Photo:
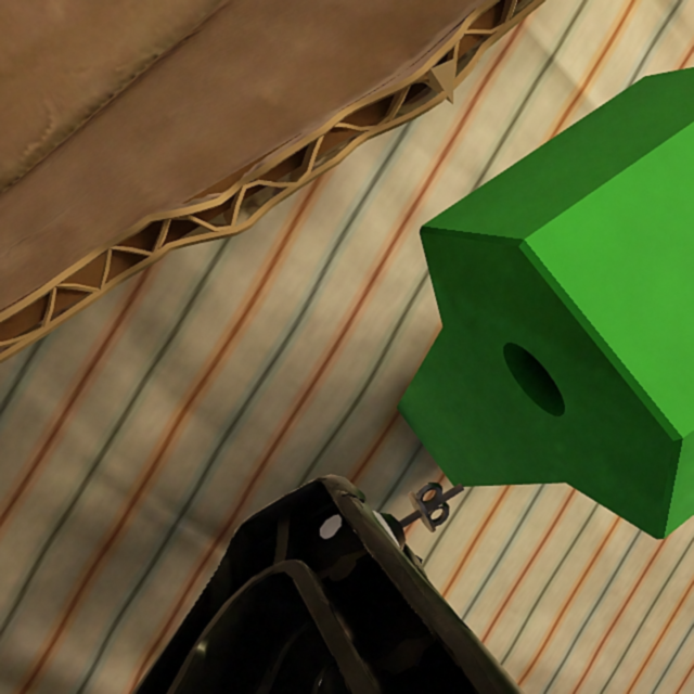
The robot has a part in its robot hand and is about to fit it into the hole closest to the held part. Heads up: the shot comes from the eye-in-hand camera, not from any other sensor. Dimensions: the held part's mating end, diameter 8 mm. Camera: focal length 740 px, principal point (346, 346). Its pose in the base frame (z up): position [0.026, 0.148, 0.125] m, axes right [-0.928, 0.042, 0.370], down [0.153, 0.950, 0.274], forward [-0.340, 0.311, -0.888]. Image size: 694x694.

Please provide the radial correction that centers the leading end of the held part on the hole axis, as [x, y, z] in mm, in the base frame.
[3.6, -7.2, 3.1]
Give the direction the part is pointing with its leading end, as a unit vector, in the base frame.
[-0.93, -0.37, 0.03]
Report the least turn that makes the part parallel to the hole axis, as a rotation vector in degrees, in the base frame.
[1, -2, 5]
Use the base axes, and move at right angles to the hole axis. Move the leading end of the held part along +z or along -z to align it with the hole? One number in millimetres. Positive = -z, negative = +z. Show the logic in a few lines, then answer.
Move down in the image ≈ -4.4 mm, along [-0.35, 0.70, 0.62]
Move farther from the camera ≈ -7.4 mm, along [-0.28, 0.55, -0.79]
z: -4.4 × 0.62 + -7.4 × -0.79 = 3.1 mm
Final answer: -3.1
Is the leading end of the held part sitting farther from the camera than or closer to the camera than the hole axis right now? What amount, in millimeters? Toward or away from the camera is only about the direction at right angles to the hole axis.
Farther, 7.4 mm
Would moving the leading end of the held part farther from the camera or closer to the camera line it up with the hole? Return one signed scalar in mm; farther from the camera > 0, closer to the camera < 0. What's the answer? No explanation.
-7.4
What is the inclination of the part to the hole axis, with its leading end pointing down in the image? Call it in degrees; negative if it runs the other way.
5
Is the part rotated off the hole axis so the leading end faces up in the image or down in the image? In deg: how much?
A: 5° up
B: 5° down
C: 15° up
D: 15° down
B
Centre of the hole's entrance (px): (533, 379)
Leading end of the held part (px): (463, 485)
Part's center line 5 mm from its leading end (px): (424, 510)
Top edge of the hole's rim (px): (504, 344)
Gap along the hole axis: 10.8 mm
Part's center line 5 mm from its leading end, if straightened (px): (426, 513)
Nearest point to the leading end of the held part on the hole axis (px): (448, 442)
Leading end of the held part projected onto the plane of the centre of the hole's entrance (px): (541, 427)
